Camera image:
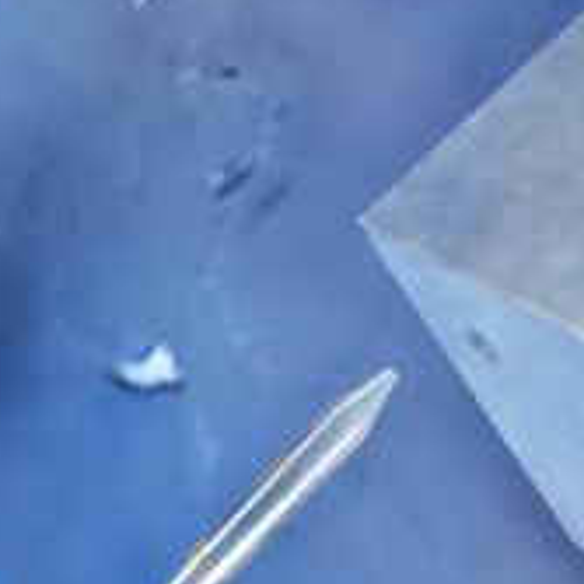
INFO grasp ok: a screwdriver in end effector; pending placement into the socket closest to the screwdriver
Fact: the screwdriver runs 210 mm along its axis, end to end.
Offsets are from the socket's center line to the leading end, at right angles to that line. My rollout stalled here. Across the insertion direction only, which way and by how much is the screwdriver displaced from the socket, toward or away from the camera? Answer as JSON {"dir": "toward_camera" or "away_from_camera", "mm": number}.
{"dir": "away_from_camera", "mm": 7}
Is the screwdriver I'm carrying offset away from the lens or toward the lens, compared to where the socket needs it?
It's offset away from the lens.
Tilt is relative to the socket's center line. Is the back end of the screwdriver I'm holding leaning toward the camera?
No.
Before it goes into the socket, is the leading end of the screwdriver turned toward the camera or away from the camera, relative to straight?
toward
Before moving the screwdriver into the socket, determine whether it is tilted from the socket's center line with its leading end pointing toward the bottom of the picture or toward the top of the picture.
up
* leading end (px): (393, 371)
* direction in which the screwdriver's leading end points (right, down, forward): [0.67, -0.72, -0.16]
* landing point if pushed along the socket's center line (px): (443, 326)
